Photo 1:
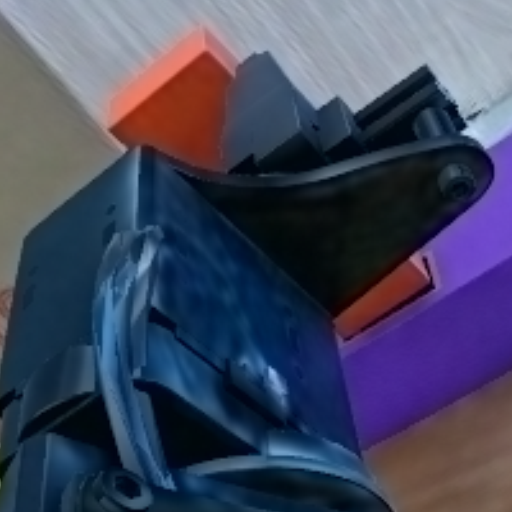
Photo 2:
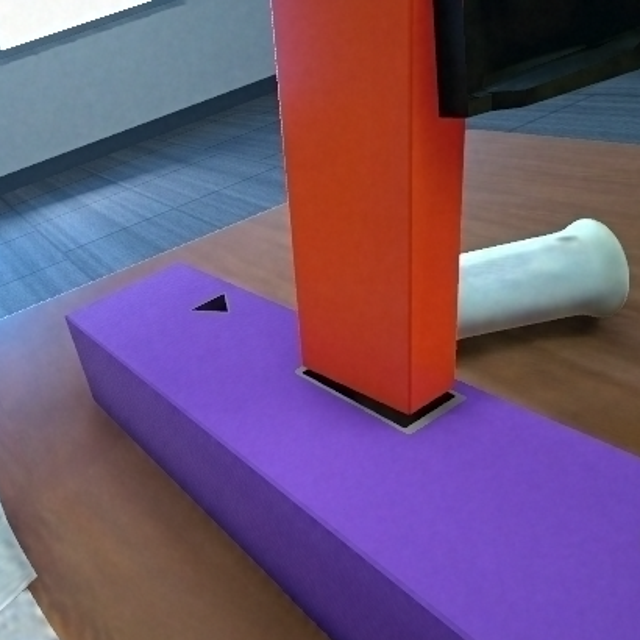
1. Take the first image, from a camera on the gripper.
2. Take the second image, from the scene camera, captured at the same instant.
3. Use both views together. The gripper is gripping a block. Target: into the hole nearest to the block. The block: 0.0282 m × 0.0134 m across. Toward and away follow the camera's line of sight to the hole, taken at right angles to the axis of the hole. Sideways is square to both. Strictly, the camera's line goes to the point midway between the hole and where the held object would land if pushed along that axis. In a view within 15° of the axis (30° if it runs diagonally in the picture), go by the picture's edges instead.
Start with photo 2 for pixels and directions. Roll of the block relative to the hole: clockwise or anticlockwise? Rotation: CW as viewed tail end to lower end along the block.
Anticlockwise

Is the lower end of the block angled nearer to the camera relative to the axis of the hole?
Yes

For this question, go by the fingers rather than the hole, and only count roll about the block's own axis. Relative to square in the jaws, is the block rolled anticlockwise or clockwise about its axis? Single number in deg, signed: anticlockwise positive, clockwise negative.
1

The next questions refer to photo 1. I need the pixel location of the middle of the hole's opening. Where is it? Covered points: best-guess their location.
(385, 298)

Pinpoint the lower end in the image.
(381, 295)

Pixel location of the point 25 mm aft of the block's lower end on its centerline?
(326, 241)

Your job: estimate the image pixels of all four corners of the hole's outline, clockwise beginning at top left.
(339, 308), (426, 254), (435, 288), (344, 343)

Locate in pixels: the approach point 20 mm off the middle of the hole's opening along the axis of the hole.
(341, 253)

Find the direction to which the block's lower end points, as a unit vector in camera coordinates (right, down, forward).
[0.59, 0.58, 0.56]

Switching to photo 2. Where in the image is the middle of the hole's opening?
(373, 383)

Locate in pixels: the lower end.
(372, 376)

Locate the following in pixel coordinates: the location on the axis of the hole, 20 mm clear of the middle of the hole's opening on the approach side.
(365, 302)

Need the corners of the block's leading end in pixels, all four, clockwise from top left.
(301, 366), (343, 343), (455, 388), (409, 417)

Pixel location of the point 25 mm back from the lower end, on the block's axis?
(370, 269)

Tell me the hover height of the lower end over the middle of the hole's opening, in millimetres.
1.8 mm

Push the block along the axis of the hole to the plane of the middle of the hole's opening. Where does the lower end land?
(373, 383)

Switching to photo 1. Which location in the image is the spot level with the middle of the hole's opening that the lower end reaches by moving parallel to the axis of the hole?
(385, 299)
